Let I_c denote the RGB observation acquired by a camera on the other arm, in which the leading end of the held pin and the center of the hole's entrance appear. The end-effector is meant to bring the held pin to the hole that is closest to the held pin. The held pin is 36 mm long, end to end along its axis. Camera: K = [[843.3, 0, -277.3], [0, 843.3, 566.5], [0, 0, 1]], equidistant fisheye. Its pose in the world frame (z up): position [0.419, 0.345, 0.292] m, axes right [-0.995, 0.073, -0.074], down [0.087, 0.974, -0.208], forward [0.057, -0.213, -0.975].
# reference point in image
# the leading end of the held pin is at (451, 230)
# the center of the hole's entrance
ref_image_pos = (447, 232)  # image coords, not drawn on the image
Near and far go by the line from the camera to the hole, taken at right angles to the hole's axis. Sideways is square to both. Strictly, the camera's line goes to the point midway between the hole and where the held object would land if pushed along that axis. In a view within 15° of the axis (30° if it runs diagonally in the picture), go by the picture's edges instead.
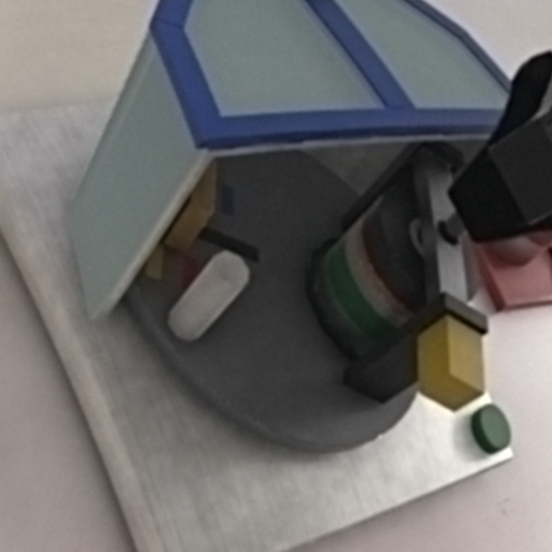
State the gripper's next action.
Tilt the held pin's top 4.6° further from the camera, pivoting on its bottom. Then push it straight in.

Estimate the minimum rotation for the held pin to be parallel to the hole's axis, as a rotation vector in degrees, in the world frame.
[2, -4, 0]

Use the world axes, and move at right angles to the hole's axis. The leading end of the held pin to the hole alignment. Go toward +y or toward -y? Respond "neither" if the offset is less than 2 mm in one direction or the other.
neither

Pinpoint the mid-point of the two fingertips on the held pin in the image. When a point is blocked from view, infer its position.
(477, 204)

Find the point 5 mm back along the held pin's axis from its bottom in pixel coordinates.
(458, 223)

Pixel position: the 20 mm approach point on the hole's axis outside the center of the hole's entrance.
(477, 204)

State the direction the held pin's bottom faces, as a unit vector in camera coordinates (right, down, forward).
[0.14, 0.17, 0.98]

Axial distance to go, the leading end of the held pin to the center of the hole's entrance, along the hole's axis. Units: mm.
2.3 mm

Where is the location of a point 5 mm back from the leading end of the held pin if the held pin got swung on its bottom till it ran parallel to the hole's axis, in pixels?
(459, 223)

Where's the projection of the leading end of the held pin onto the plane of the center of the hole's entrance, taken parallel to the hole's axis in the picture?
(448, 233)

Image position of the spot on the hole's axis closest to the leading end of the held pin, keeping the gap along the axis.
(451, 229)
